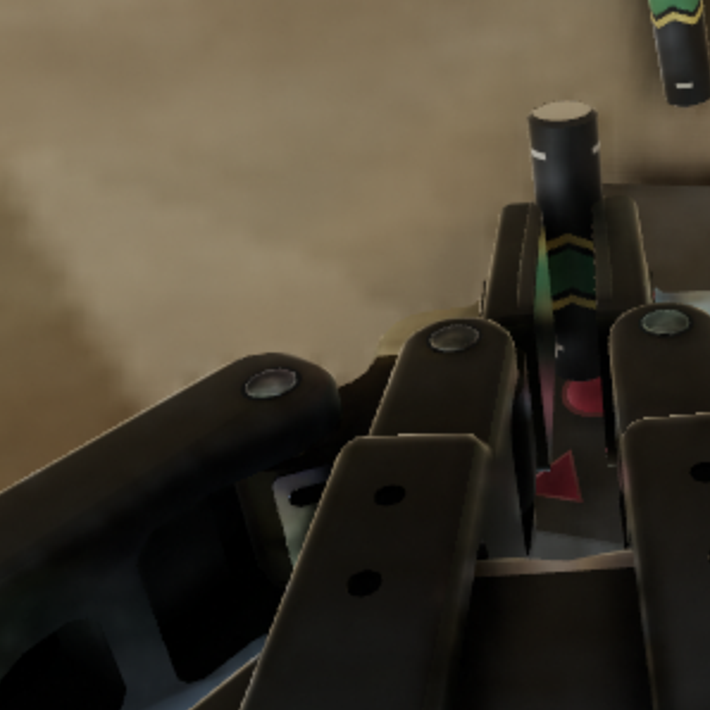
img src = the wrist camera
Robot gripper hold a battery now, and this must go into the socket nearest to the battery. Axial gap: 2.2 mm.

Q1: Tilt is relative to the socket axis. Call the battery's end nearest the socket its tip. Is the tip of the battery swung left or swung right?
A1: It's swung left.
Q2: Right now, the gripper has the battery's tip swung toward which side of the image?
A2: Left
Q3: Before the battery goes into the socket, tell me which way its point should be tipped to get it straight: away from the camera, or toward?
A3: Away
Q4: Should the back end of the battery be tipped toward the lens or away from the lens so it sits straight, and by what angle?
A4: Toward the lens, 6°
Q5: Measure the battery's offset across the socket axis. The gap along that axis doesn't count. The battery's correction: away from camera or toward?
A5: Toward the camera.
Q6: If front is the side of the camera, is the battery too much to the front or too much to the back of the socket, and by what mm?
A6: Too much to the back, 2 mm.
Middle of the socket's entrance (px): (600, 388)
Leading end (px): (583, 373)
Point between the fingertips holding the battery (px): (574, 259)
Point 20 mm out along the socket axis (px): (576, 287)
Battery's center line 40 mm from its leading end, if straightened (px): (528, 152)
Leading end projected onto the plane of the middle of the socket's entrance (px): (585, 384)
